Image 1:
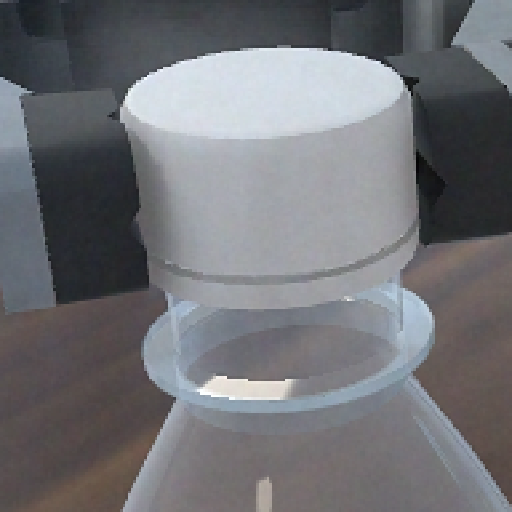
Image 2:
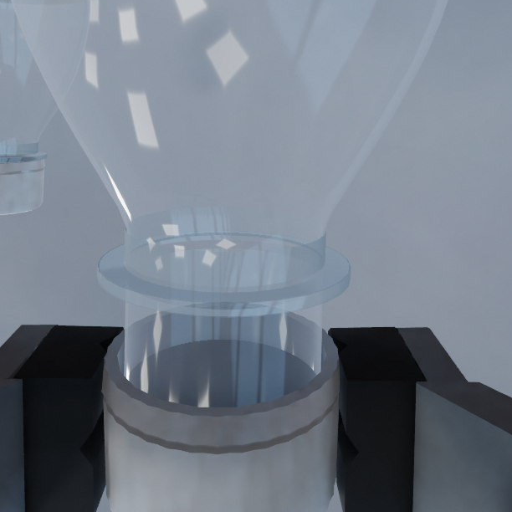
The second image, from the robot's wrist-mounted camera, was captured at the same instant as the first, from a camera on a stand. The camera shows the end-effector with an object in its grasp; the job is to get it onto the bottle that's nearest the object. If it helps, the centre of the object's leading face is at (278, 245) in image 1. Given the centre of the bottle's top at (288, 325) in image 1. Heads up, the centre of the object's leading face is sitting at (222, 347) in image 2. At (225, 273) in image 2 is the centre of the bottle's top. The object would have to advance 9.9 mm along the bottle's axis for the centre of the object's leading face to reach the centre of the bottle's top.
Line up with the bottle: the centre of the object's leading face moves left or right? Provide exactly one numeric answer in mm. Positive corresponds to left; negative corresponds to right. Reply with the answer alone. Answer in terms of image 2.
-0.1
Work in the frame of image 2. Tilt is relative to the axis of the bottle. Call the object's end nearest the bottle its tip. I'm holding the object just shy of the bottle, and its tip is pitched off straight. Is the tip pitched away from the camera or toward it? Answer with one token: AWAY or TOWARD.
TOWARD
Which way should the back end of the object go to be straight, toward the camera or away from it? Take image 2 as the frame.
Toward the camera, by 2°.
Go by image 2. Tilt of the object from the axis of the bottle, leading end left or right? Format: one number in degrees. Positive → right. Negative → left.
-1
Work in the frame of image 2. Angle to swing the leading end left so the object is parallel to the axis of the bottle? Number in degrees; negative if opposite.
-1
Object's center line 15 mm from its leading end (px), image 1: (268, 116)
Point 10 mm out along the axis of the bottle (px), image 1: (280, 244)
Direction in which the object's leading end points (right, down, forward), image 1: [0.02, 0.87, 0.49]
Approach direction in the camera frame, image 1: [0.04, 0.89, 0.46]
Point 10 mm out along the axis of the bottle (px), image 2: (223, 347)
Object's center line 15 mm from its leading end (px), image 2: (222, 455)
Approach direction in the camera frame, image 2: [0.02, -1.00, -0.01]
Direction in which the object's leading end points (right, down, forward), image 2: [0.01, -1.00, -0.05]
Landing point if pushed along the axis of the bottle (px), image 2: (224, 274)
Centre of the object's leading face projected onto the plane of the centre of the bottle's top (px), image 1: (287, 324)
